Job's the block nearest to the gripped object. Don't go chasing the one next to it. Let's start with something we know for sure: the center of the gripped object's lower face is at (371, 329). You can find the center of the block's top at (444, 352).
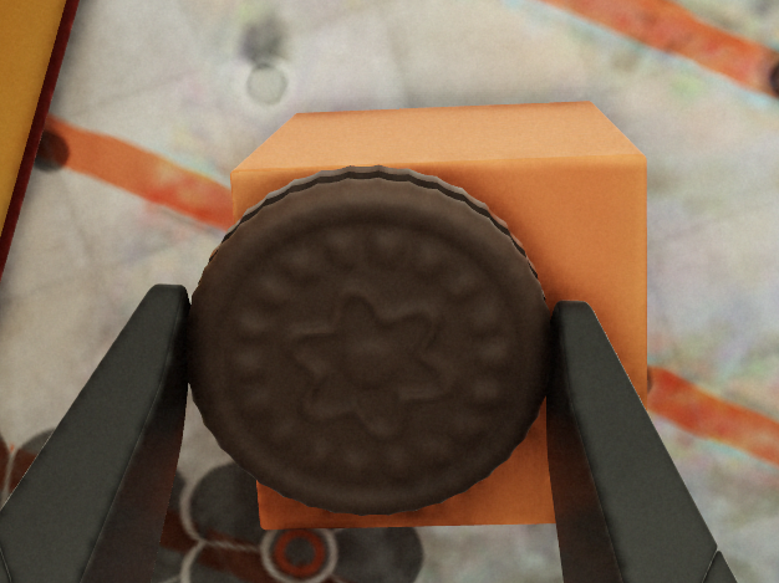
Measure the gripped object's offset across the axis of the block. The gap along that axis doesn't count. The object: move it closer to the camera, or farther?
Farther
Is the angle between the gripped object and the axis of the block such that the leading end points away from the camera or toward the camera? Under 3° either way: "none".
toward
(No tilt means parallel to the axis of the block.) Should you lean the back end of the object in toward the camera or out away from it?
toward
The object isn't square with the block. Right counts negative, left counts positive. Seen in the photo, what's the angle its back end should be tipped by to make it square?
4°
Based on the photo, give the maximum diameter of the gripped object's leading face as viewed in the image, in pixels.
349
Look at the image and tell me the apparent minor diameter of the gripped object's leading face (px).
315
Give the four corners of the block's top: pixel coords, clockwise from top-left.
(226, 169), (649, 153), (650, 525), (258, 534)
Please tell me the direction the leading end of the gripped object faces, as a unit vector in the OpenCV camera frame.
[-0.02, -0.29, 0.96]
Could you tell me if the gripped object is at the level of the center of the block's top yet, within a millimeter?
no
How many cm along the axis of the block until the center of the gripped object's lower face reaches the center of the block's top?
0.79 cm
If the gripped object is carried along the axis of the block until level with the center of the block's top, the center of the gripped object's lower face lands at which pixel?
(376, 309)
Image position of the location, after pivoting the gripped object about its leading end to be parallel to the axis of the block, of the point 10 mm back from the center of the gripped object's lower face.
(364, 357)
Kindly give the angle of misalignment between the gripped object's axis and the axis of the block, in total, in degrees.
6
